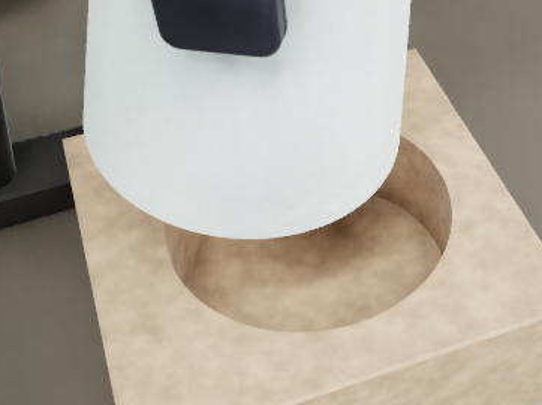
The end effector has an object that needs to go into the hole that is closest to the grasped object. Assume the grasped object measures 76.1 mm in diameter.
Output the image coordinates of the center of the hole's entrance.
(308, 212)
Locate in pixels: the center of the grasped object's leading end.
(246, 117)
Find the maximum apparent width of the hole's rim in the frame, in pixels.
288 px
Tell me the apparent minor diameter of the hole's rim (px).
216 px
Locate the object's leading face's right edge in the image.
(396, 114)
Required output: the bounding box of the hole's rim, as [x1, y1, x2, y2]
[164, 115, 451, 331]
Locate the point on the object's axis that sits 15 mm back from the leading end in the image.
(248, 71)
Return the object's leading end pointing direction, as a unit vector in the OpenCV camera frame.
[-0.15, 0.66, 0.73]
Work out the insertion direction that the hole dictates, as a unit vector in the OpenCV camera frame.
[0.02, 0.69, 0.73]
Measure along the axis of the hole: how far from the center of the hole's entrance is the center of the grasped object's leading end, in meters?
0.0398 m
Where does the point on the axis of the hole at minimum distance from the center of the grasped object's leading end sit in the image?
(296, 106)
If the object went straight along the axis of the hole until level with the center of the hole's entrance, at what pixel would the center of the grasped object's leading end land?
(264, 222)
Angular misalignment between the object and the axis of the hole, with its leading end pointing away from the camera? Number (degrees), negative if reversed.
+3.0
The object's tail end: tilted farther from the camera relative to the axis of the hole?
no
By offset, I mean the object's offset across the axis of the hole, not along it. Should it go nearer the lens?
No
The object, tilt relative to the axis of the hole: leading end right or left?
left
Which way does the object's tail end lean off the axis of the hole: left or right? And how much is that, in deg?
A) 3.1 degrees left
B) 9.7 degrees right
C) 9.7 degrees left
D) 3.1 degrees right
B
